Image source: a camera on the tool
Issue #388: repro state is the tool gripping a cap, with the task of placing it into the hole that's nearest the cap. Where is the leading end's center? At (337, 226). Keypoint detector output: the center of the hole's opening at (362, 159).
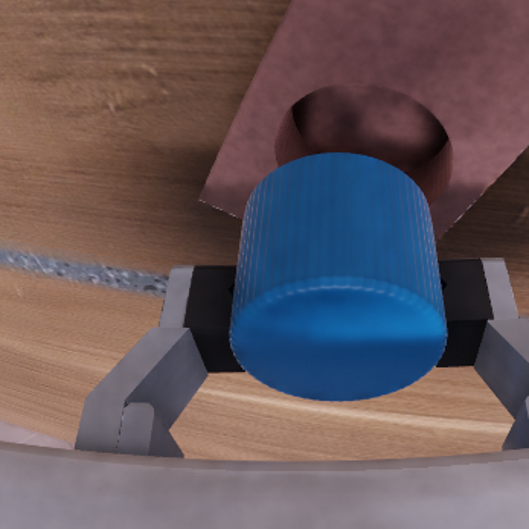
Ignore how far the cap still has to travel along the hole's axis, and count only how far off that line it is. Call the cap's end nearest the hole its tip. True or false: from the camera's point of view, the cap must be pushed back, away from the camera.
True

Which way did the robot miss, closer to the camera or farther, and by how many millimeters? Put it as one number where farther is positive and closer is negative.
-1.8 mm

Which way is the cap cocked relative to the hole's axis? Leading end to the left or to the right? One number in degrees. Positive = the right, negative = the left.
-9

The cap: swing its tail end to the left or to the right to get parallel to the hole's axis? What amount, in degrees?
left, 9°
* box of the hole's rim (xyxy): [274, 82, 453, 222]
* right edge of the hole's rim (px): (450, 178)

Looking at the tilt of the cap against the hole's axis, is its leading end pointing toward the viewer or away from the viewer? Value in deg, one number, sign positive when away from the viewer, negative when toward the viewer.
3

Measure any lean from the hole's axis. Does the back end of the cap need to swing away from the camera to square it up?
Yes
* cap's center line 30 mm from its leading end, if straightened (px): (313, 339)
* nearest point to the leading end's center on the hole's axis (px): (347, 234)
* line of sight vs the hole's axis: 41°
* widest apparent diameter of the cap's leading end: 186 px
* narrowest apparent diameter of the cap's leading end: 133 px
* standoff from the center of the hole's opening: 26.3 mm
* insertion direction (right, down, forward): [0.12, -0.69, 0.71]
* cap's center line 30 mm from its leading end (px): (338, 337)
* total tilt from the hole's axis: 9°
